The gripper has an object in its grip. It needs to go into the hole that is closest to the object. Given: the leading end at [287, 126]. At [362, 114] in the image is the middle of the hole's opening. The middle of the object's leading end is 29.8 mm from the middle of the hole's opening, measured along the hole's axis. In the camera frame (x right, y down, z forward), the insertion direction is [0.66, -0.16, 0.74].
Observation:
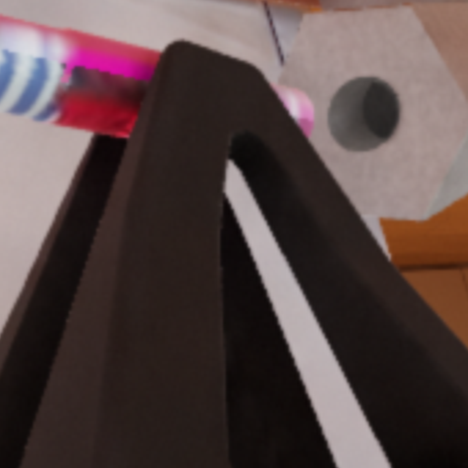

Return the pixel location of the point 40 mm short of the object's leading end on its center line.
[50, 74]

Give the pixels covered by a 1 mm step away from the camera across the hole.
4.6

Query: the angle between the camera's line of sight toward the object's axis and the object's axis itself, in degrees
48.9°

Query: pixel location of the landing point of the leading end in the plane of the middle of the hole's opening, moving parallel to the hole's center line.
[375, 103]

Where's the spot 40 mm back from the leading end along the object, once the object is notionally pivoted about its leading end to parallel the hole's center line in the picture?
[94, 176]

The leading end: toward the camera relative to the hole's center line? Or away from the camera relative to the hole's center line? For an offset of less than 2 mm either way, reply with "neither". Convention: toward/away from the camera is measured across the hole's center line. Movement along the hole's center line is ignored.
toward

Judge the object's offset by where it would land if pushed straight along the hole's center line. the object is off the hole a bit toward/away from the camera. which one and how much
toward, 3.3 mm

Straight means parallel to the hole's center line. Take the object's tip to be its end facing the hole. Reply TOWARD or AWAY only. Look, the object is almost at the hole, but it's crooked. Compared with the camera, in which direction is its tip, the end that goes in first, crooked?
TOWARD

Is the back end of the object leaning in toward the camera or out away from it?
away
